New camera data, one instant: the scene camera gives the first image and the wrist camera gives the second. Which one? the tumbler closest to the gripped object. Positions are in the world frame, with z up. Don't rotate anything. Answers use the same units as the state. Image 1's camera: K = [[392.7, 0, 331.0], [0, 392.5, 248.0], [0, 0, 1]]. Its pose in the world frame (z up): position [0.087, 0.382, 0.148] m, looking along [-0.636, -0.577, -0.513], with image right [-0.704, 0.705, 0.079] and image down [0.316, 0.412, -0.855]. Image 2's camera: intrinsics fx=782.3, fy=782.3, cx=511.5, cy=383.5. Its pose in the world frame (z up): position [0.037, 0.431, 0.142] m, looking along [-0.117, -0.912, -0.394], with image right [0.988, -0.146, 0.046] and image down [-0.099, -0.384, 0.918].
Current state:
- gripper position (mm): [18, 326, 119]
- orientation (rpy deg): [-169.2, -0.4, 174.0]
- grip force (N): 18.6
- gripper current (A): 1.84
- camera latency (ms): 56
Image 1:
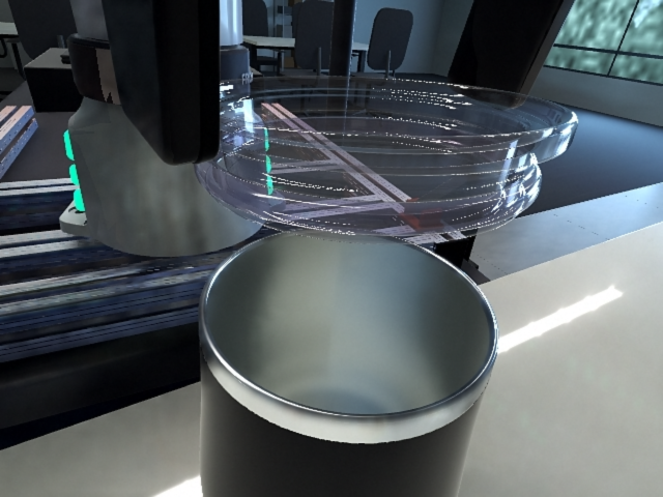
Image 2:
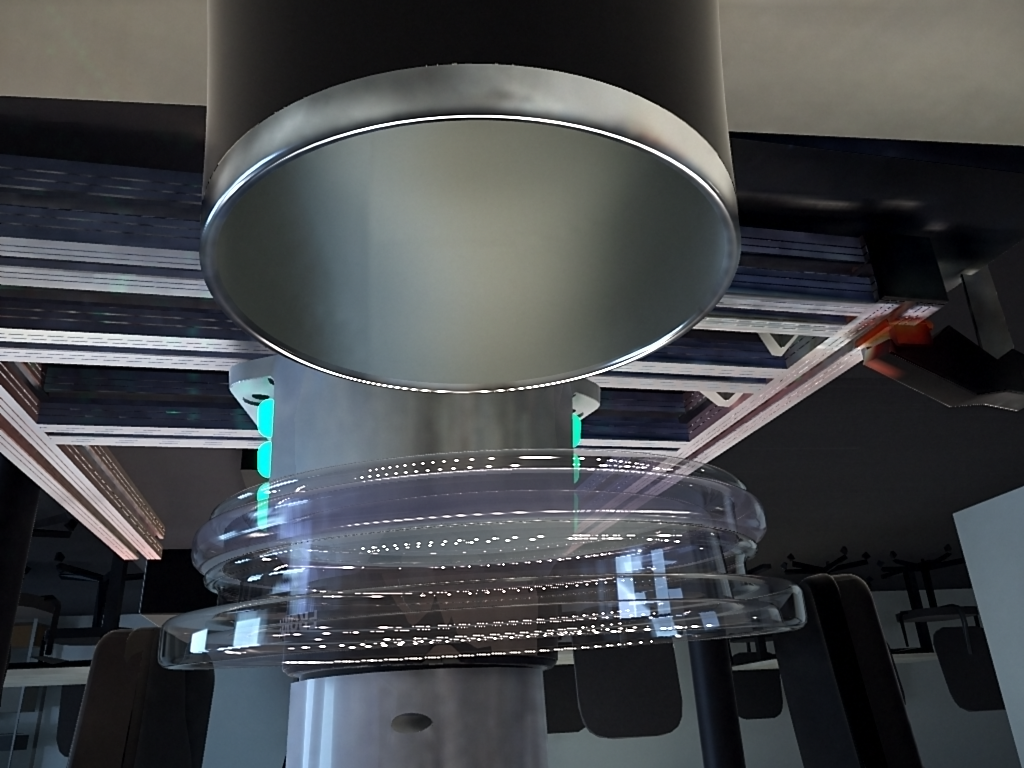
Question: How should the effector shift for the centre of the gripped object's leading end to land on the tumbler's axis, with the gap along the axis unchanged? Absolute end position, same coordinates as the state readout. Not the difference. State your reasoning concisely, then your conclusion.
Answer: Now at [18, 326, 119]
Move by [0, 1, 0]
x: 18 + 0 = 18
y: 326 + 1 = 327
z: 119 + 0 = 119
Final answer: [18, 327, 119]
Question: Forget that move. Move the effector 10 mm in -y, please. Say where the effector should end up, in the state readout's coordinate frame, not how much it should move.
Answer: [18, 316, 119]
